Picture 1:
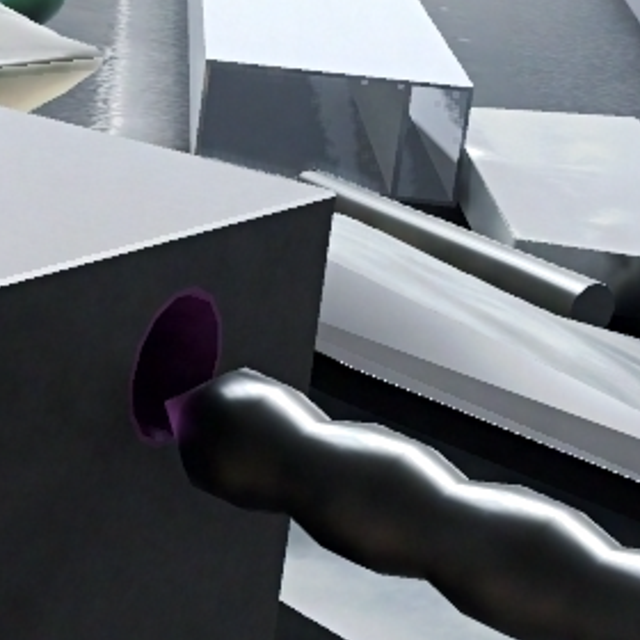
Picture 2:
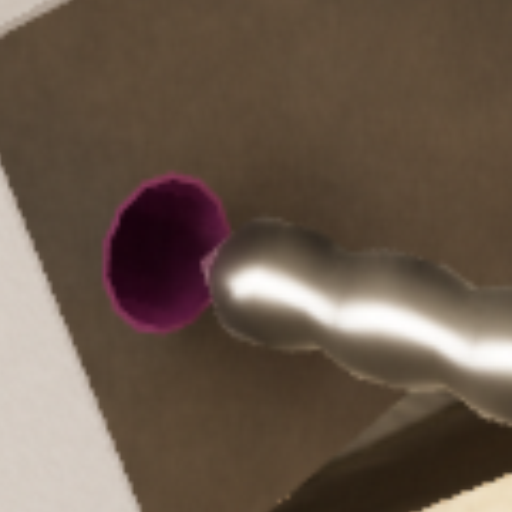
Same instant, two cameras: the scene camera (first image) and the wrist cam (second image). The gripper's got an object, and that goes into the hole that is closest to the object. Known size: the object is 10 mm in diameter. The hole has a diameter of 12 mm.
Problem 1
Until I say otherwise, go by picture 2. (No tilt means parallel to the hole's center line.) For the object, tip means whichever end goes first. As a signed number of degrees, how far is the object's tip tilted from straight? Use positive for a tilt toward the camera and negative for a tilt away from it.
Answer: +6°
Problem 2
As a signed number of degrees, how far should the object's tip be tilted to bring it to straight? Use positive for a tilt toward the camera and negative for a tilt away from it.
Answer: -6°
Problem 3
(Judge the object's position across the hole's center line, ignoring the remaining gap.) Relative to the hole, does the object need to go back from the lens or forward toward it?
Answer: Forward toward the lens, 3.0 mm.
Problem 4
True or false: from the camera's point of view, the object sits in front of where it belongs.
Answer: False
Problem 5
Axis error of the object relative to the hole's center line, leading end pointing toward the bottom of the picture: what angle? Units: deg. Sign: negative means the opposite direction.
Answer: -1
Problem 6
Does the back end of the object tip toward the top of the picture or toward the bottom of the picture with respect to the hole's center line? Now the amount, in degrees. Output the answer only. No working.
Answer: 1° down
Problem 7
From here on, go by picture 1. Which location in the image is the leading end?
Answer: (164, 402)
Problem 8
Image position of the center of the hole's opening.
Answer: (176, 367)
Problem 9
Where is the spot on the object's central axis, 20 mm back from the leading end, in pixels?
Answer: (378, 499)
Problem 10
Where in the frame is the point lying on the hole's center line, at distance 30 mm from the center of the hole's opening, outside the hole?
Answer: (531, 480)
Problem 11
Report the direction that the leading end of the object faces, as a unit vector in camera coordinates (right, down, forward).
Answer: [-0.72, -0.31, 0.62]
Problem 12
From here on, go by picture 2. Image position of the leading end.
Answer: (200, 261)
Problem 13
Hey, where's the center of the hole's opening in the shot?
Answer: (168, 254)
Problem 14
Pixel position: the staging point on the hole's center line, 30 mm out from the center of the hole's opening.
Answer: (457, 331)
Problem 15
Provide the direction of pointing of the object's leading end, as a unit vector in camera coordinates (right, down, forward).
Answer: [-0.84, -0.25, 0.48]
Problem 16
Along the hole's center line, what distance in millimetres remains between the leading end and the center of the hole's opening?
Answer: 0.5 mm
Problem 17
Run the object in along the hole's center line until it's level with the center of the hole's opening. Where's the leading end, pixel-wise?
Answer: (196, 260)
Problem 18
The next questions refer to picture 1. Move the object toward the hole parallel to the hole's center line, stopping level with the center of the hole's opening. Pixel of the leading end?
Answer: (159, 400)
